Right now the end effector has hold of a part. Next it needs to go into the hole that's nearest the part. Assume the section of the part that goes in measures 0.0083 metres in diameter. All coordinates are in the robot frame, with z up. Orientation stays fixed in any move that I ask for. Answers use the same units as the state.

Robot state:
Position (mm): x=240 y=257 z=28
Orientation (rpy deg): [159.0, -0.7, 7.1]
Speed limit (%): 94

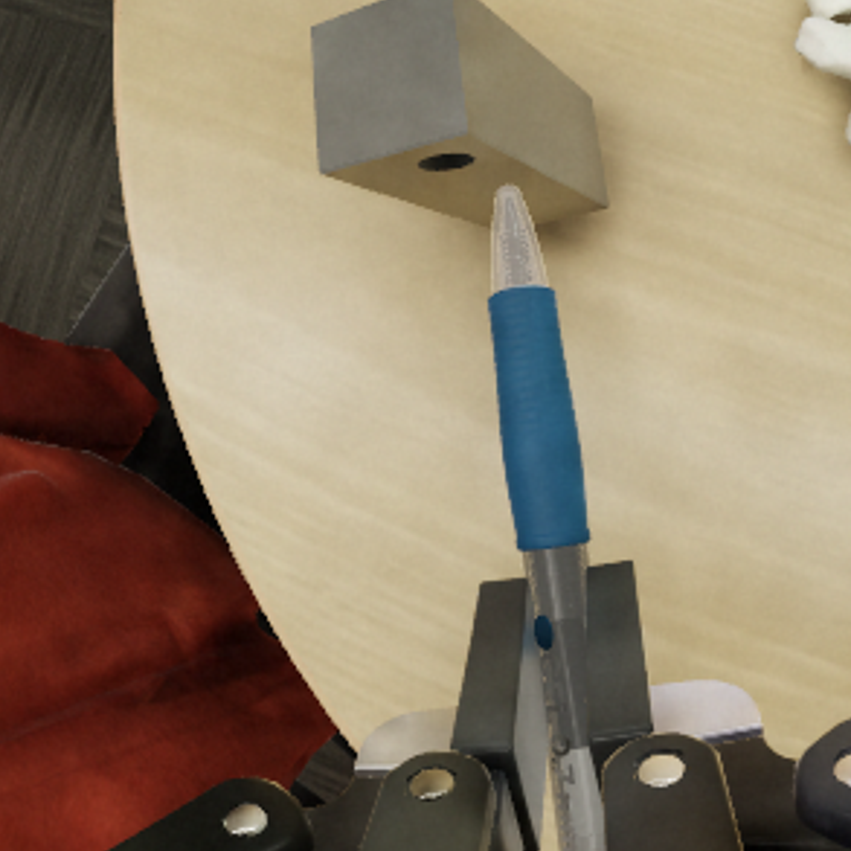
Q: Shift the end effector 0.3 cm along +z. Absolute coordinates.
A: x=240 y=257 z=31
